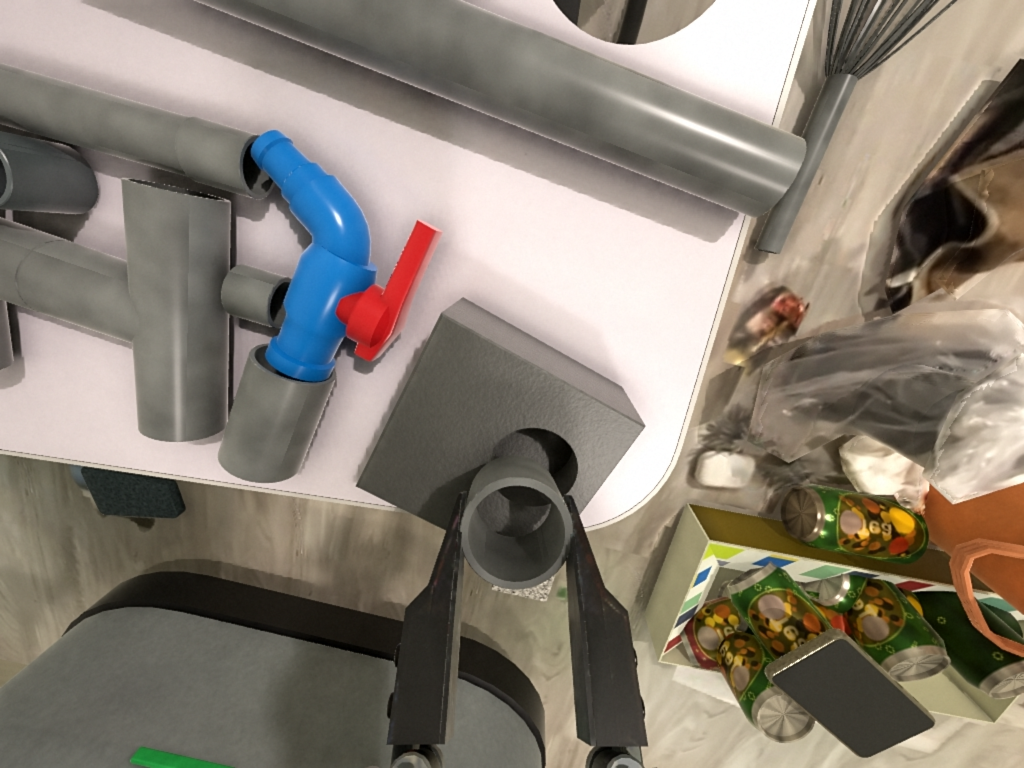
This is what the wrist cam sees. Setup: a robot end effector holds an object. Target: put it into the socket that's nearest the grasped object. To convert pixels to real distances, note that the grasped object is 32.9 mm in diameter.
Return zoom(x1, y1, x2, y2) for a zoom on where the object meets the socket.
zoom(360, 390, 650, 680)
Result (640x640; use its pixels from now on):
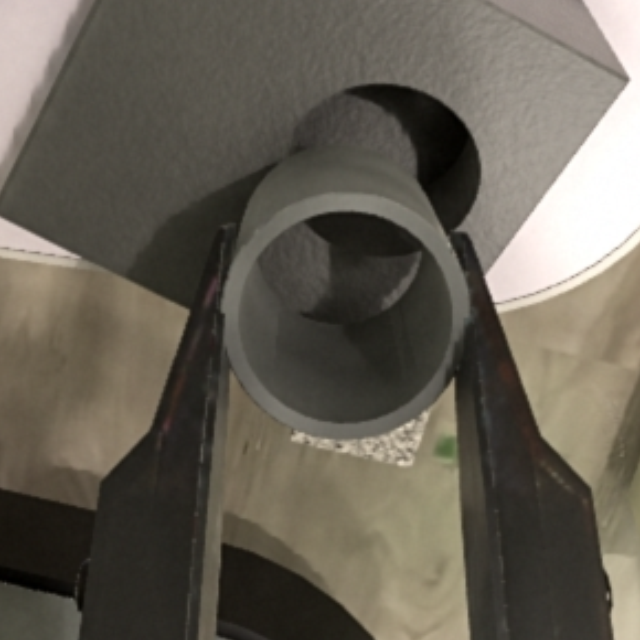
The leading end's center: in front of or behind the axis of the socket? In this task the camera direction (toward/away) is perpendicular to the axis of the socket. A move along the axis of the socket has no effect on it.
Behind
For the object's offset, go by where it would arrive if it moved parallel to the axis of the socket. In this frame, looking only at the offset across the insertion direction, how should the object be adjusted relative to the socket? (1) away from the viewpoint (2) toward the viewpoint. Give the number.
2
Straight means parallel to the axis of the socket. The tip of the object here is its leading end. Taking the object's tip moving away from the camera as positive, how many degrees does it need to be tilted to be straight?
-17.9°
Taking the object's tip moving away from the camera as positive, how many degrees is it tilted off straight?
17.9°
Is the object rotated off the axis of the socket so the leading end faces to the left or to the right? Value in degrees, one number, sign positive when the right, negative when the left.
-3.7
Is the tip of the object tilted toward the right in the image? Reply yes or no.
no
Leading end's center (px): (338, 241)
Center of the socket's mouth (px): (381, 173)
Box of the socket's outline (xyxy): [283, 83, 481, 257]
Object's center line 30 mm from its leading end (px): (345, 308)
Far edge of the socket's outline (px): (376, 257)
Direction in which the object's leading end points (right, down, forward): [-0.02, -0.02, 1.00]
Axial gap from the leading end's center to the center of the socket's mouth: 5.8 mm
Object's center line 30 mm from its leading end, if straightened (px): (327, 370)
